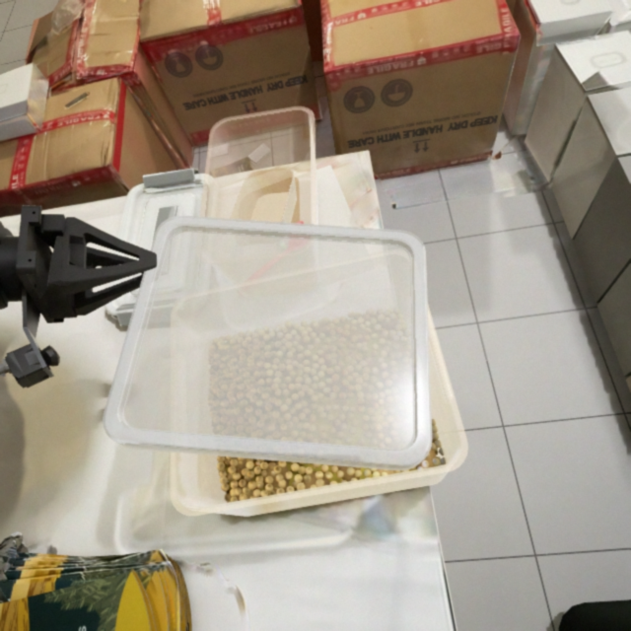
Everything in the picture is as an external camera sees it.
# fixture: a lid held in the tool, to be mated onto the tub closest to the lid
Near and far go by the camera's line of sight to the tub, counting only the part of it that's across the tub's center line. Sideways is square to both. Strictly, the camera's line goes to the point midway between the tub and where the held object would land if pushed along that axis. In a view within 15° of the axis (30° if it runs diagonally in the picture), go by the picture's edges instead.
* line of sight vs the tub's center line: 22.9°
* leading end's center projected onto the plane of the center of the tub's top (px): x=287, y=345
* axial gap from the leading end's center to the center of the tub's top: 28.7 mm
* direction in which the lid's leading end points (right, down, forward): [-0.01, 0.45, 0.89]
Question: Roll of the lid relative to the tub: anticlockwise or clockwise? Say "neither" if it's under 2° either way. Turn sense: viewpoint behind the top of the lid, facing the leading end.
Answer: clockwise
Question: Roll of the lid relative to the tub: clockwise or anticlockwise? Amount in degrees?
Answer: 12.5° clockwise
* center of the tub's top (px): x=301, y=370
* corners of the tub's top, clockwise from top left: x=170, y=297, x=411, y=244, x=475, y=467, x=169, y=520
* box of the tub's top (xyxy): [169, 244, 475, 520]
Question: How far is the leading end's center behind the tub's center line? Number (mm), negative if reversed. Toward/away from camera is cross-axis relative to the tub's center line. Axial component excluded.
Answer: 29.5
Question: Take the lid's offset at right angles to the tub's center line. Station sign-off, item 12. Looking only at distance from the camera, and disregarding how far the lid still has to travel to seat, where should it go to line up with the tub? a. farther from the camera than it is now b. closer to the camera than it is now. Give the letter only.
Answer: b
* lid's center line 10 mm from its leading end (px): x=279, y=328
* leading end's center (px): x=280, y=333
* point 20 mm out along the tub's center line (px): x=296, y=362
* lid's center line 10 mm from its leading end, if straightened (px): x=277, y=328
